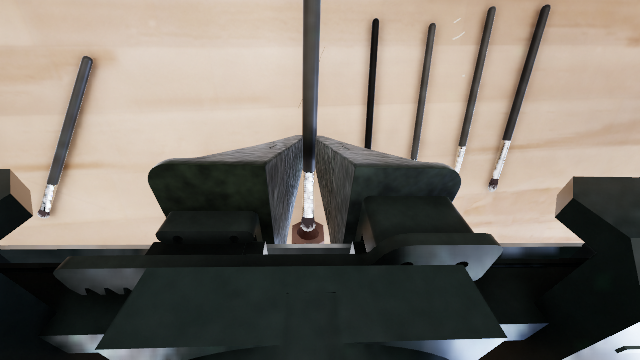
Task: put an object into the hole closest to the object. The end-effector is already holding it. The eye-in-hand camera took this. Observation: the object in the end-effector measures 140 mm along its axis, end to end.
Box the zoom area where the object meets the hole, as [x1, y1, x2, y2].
[260, 160, 360, 260]
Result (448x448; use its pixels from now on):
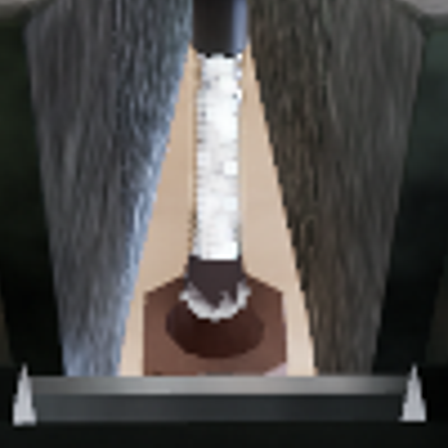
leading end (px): (215, 316)
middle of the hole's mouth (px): (214, 326)
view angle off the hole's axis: 31.2°
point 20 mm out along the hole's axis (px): (215, 255)
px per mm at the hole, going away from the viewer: 5.4
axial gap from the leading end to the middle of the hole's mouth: 0.20 cm
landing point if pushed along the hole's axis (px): (215, 323)
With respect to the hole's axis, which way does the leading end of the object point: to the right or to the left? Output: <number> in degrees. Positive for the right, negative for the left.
-0.3
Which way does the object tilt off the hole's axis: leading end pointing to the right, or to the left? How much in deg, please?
left, 0.3°
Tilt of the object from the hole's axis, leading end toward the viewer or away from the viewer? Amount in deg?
toward, 9.6°
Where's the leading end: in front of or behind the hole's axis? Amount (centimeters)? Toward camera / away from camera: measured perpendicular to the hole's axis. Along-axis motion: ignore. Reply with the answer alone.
behind, 0.06 cm
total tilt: 9.6°
